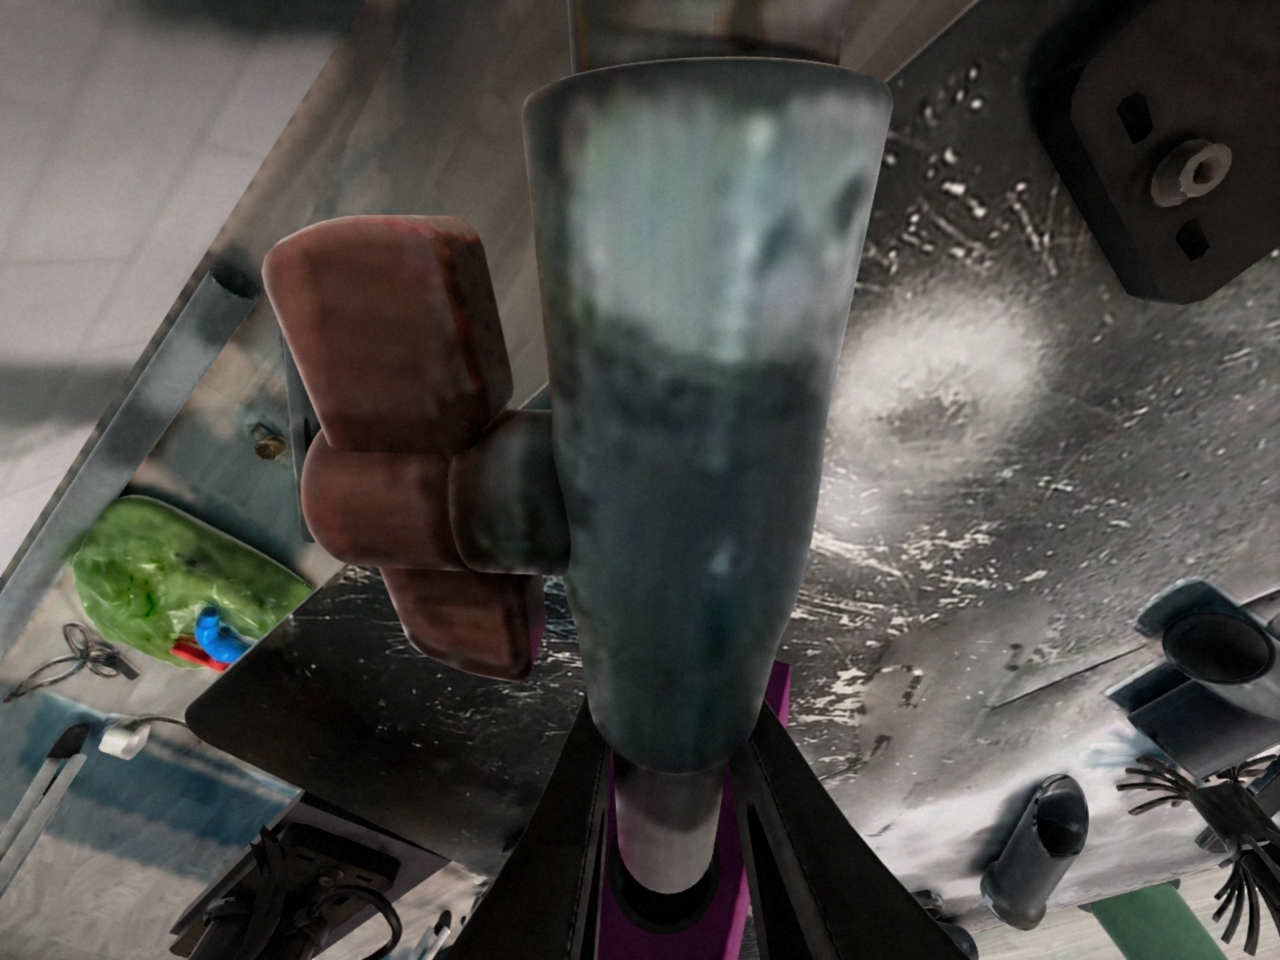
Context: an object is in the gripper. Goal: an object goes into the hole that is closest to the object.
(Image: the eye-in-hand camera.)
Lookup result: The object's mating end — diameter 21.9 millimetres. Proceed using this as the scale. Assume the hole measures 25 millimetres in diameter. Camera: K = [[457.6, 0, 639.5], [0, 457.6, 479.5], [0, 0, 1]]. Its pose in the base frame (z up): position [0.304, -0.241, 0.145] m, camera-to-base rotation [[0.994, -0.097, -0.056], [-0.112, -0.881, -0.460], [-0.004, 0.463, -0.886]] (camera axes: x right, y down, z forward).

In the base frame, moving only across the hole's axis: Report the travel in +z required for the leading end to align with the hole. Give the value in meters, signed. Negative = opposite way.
-0.004
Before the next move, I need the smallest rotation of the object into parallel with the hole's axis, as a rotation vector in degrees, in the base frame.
[-2, 0, 6]
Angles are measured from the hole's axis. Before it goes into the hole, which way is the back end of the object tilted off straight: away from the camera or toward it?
The back end is tilted 3° toward the camera.
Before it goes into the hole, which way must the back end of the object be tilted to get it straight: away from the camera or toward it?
The back end must be tilted 3° away from the camera.
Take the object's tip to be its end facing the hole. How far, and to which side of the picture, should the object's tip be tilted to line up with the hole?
6° to the right
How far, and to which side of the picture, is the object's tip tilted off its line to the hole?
6° to the left
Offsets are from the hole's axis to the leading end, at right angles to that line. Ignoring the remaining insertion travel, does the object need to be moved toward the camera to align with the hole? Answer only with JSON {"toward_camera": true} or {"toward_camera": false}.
{"toward_camera": false}
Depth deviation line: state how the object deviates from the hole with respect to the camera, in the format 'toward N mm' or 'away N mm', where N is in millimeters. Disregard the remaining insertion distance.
toward 4 mm
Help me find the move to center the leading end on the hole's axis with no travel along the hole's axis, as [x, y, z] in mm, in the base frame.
[-2.3, 0.0, -3.9]
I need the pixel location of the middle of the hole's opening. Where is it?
(663, 859)
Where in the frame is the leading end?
(665, 833)
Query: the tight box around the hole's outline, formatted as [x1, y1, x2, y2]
[615, 806, 712, 923]
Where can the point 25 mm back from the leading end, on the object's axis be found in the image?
(668, 773)
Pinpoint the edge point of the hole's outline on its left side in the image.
(615, 871)
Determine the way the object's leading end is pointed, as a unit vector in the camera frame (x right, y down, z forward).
[0.01, 0.87, 0.50]
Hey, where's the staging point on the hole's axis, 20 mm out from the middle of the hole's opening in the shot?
(656, 818)
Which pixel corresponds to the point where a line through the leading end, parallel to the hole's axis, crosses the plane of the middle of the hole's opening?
(673, 878)
